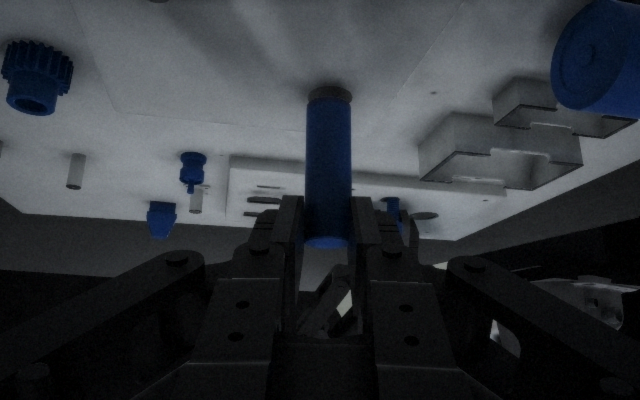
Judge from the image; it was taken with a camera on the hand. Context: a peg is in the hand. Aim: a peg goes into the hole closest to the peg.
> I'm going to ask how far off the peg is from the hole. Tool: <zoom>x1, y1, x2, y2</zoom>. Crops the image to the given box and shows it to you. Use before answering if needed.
<zoom>130, 30, 430, 330</zoom>
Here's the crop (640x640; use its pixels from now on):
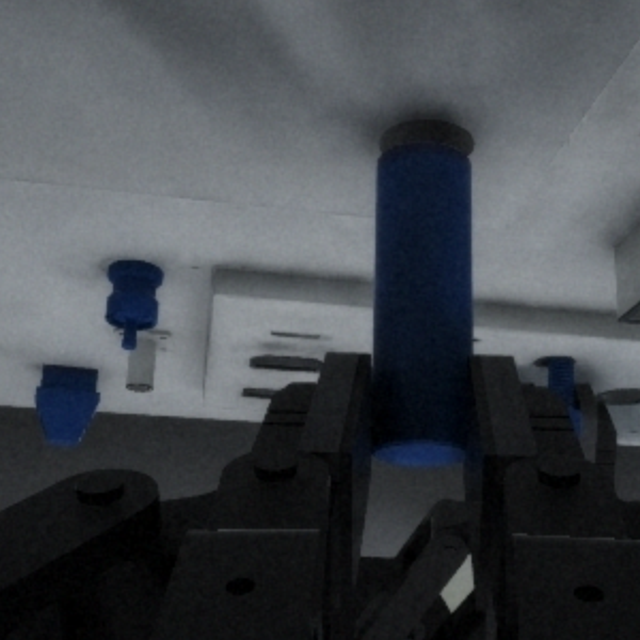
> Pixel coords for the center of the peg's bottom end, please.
(423, 163)
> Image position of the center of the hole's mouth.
(426, 145)
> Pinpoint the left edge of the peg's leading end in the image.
(376, 163)
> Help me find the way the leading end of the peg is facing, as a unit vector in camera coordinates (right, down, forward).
[0.02, -0.95, 0.30]
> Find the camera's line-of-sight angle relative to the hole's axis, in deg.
60.4
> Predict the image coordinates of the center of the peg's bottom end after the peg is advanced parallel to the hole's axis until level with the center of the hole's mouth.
(424, 128)
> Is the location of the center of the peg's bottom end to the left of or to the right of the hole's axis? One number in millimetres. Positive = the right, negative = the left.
0
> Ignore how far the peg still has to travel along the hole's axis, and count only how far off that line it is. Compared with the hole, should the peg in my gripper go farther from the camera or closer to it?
It should go farther from the camera.
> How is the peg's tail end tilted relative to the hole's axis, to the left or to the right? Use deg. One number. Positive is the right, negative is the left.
-0.3
